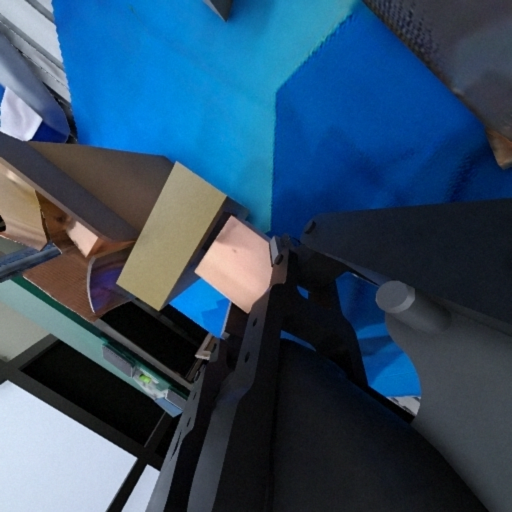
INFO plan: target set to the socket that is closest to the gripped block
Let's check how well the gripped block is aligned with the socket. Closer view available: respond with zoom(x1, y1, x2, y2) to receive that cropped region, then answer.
zoom(140, 150, 310, 320)
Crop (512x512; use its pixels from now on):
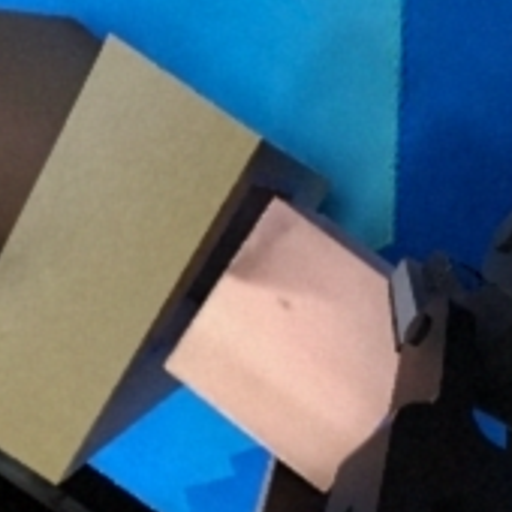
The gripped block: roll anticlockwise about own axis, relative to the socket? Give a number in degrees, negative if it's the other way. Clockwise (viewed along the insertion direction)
-1
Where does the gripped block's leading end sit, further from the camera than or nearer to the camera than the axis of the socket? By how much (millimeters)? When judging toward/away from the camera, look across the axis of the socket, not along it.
Unclear from this view: probably between 23 mm nearer and 6 mm nearer. A closer look or another angle would help.
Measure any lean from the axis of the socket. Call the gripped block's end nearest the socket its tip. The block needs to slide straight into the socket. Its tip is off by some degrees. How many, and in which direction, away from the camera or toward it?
5 degrees, away from the camera.
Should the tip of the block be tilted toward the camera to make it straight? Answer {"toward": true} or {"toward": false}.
{"toward": true}
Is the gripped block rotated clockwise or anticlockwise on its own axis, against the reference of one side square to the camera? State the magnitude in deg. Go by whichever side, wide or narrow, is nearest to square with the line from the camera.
14 deg anticlockwise
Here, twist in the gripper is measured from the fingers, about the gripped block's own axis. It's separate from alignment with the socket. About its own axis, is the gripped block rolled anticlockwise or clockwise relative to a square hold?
Clockwise
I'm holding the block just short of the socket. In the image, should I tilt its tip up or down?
Down
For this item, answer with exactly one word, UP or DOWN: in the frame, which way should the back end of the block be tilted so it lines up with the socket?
UP
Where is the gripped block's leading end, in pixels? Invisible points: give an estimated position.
[253, 280]
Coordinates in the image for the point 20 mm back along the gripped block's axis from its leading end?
[311, 323]
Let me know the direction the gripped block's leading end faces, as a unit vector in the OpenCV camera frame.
[-0.80, -0.60, 0.06]
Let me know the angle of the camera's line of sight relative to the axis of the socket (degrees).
78
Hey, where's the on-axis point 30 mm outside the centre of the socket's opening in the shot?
[315, 321]
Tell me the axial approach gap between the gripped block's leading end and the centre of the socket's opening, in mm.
10
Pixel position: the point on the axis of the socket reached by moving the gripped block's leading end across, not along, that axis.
[259, 283]
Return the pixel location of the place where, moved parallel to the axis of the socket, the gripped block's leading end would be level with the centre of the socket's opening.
[223, 259]
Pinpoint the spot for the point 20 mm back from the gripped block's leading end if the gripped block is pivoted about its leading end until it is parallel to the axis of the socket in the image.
[313, 321]
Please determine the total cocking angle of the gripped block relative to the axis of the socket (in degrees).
6
